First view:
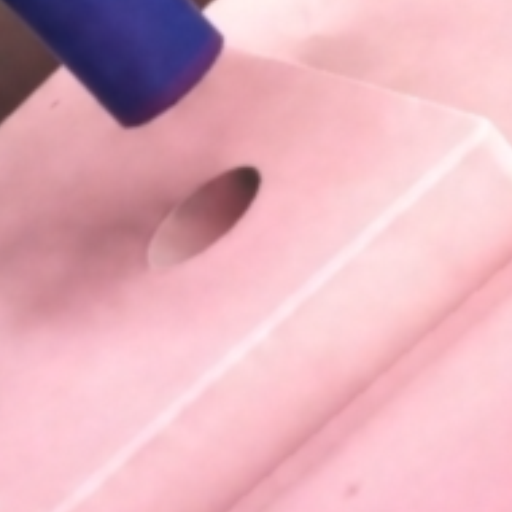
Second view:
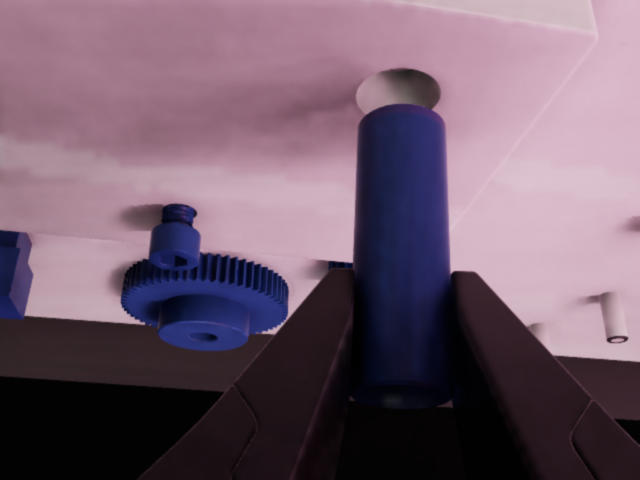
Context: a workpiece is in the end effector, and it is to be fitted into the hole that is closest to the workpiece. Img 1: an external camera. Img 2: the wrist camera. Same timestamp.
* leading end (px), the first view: (173, 84)
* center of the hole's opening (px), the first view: (202, 215)
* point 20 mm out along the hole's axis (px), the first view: (94, 98)
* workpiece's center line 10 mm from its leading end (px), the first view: (118, 24)
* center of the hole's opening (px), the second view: (398, 96)
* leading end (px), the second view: (401, 128)
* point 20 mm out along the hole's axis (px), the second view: (401, 180)
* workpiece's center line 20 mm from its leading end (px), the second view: (401, 225)
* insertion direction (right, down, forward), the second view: [0.02, -0.89, 0.45]
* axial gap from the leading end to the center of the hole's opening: 14.0 mm
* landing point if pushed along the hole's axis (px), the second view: (398, 68)
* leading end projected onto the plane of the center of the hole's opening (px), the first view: (246, 165)
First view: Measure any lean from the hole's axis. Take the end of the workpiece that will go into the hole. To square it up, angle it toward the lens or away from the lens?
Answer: Away from the lens
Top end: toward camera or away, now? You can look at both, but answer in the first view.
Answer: away
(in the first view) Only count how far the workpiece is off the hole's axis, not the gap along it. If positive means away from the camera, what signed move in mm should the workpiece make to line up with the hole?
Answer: -3.0 mm
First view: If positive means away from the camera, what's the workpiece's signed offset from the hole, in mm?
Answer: +3.0 mm
